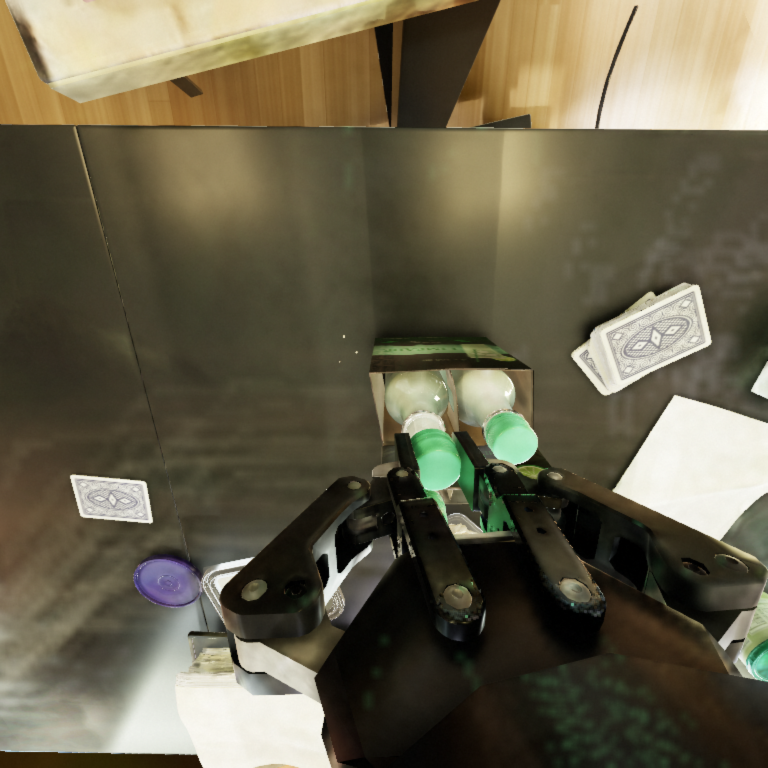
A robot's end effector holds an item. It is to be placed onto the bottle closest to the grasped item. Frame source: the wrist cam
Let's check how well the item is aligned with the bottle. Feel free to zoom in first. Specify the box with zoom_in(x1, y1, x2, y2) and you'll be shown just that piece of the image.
zoom_in(380, 390, 480, 490)
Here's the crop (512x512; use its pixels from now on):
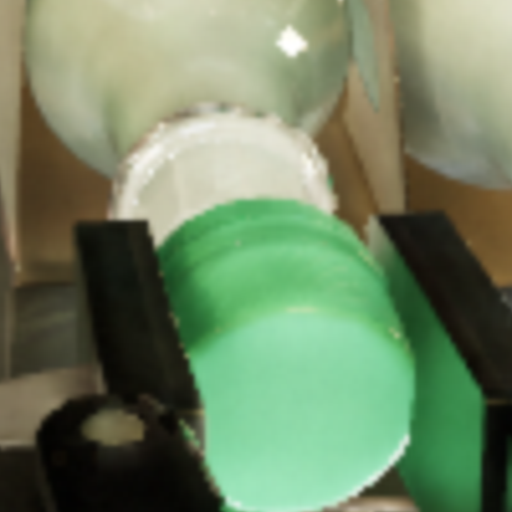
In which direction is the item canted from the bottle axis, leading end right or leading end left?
Left
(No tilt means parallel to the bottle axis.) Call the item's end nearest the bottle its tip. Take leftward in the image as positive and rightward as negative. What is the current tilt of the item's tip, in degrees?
3°
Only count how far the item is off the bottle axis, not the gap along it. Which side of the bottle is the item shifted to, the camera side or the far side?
The camera side, 5.5 mm.
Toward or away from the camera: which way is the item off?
Toward the camera
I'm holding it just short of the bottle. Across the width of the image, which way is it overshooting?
To the right.
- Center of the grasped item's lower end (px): [254, 300]
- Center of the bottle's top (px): [235, 280]
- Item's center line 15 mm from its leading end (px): [282, 394]
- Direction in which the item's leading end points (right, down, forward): [-0.05, -0.41, 0.91]
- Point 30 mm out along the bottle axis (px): [270, 446]
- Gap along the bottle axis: 13.3 mm
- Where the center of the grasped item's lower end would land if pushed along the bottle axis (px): [240, 235]
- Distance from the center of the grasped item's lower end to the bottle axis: 5.7 mm
